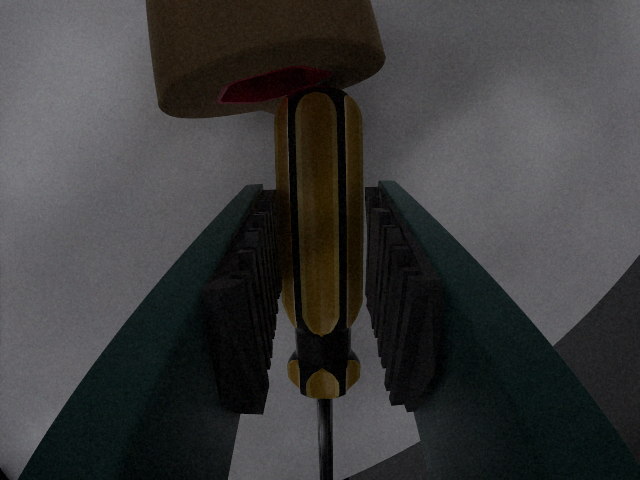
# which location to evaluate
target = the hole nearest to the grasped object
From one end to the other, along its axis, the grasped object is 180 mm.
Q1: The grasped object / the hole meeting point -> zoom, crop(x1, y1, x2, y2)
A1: crop(90, 30, 450, 390)
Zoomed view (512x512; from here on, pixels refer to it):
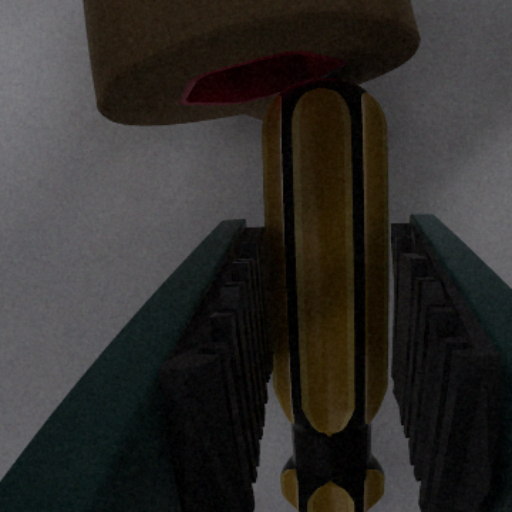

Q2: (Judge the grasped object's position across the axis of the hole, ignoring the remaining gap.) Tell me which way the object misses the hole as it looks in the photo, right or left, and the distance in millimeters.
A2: Right, 9.8 millimeters

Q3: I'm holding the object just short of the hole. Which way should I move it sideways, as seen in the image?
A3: Left.

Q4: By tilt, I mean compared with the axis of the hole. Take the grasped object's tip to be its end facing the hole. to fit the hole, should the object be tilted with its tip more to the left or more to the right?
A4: left

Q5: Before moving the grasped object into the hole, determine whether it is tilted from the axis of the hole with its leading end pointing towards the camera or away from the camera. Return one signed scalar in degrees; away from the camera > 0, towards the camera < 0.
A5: +1

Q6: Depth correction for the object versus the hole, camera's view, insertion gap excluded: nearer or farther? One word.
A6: nearer

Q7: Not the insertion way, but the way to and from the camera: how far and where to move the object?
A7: 6.4 mm closer to the camera
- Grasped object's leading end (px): [323, 81]
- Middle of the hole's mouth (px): [260, 81]
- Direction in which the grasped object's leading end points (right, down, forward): [-0.02, -0.97, -0.22]
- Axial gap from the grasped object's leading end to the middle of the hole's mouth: 0.6 mm
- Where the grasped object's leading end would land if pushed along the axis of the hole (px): [322, 77]
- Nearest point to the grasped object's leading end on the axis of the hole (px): [261, 85]
